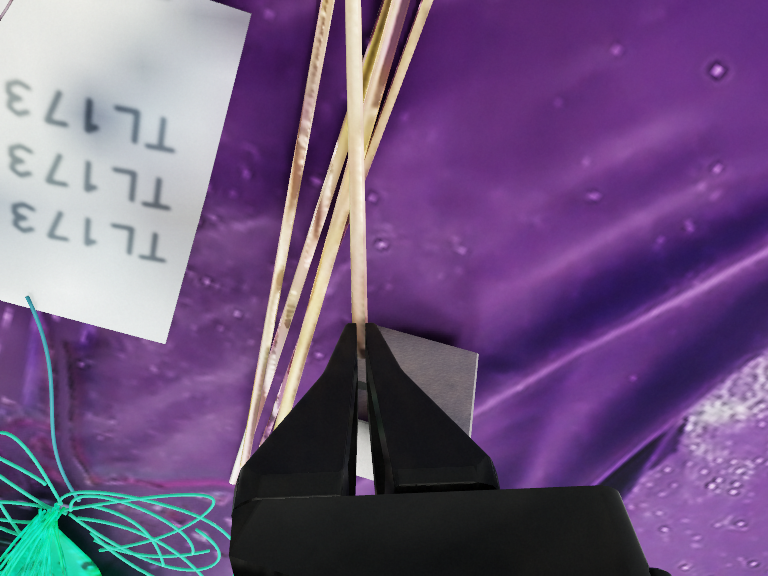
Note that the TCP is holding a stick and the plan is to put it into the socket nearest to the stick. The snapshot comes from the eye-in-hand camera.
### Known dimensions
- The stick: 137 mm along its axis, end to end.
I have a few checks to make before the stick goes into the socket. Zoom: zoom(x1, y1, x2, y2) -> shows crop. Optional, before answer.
zoom(270, 290, 410, 430)
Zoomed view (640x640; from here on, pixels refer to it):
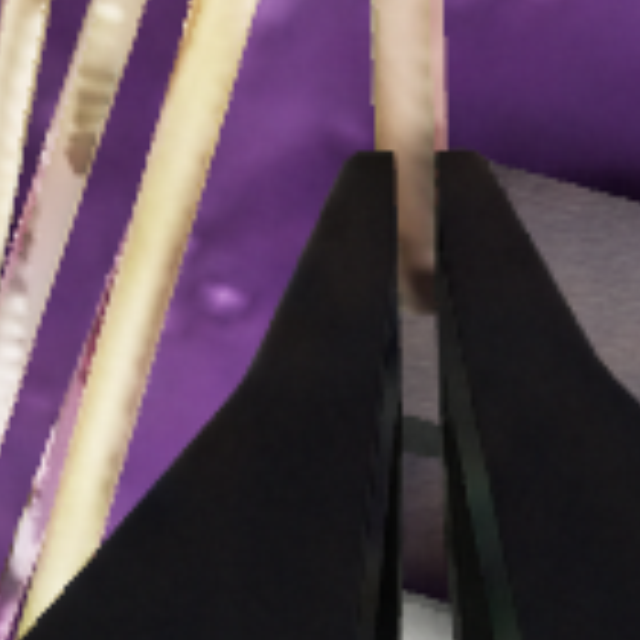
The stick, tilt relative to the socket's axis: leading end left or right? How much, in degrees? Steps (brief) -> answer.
Leading end at [413, 301]
20 mm back along its center line: [409, 72]
If it were straight, that would be at [465, 61]
The difference has a component of 52.2 px left
At about 15.11 px/mm, that's 52.2 / 15.11 = 3.5 mm
Its back end leans asin(3.5 / 20) = 10° that way, so its leading end points right
Answer: right, 10°
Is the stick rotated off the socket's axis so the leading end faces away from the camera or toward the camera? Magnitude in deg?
away, 7°
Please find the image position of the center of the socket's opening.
[416, 435]
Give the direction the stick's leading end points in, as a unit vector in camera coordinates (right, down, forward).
[-0.01, 0.82, 0.57]
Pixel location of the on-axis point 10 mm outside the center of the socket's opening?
[440, 325]
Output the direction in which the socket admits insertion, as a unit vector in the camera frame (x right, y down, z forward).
[-0.19, 0.86, 0.48]
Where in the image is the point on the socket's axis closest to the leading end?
[444, 307]
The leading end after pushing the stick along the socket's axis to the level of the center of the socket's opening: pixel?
[386, 429]
